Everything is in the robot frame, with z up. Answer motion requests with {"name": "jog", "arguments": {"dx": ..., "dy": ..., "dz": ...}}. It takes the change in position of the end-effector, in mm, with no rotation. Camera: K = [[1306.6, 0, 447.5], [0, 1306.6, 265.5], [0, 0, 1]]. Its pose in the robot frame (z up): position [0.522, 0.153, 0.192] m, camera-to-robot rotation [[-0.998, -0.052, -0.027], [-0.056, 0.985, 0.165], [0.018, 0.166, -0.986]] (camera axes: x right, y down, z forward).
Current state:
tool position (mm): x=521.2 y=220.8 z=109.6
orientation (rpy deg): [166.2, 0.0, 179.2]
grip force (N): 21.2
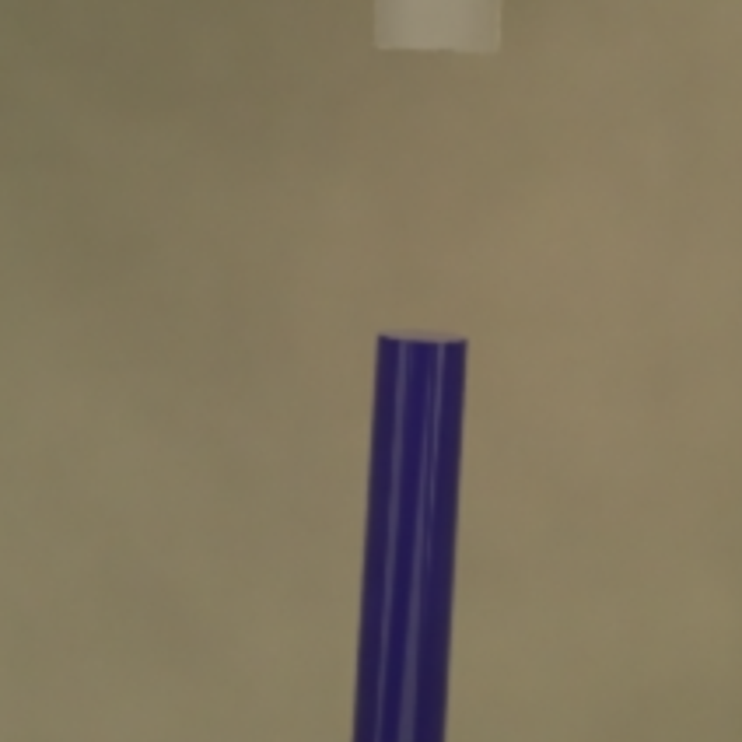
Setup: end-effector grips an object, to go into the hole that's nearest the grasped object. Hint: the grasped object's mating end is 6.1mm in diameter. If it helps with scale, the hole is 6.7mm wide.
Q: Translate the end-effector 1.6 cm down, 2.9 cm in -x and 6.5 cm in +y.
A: {"name": "jog", "arguments": {"dx": -29.0, "dy": 65.0, "dz": -16.0}}
